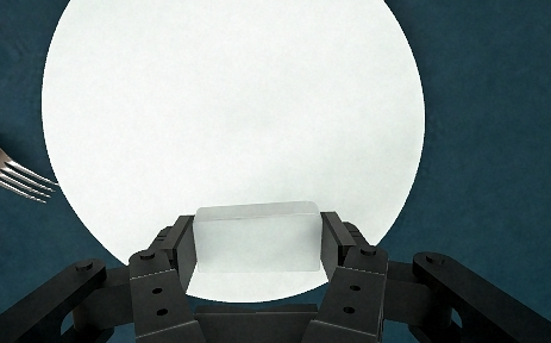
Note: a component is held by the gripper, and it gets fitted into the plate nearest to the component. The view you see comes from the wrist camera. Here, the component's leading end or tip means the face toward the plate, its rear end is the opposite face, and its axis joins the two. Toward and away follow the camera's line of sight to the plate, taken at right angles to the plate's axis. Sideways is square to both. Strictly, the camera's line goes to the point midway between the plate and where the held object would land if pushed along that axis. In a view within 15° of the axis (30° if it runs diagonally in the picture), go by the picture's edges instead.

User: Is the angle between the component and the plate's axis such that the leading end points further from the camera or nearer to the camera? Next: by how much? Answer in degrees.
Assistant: 1 degree nearer

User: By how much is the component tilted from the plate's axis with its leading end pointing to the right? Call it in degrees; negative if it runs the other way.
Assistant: -8

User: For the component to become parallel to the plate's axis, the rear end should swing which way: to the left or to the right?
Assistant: left

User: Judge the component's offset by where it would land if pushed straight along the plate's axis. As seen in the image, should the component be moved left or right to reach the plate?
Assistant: Left

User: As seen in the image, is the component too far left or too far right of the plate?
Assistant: Too far right

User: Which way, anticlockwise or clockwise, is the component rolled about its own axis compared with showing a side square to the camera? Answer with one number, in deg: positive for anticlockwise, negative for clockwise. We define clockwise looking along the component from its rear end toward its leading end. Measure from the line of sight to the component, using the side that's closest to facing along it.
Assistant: 2

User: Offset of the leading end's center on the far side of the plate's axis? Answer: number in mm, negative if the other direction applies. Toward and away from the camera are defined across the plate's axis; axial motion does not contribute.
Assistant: 16.7

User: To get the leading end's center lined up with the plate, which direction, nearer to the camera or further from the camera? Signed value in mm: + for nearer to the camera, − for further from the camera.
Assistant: 16.7

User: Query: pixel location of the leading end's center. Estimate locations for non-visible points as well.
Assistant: (257, 229)

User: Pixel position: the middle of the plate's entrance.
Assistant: (218, 148)

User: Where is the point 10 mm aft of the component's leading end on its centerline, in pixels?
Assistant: (257, 242)

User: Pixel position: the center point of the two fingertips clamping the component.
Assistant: (257, 235)

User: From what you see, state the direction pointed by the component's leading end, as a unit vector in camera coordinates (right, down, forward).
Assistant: [0.03, -0.42, 0.91]

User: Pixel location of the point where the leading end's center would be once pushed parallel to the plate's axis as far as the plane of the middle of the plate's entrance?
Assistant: (264, 200)
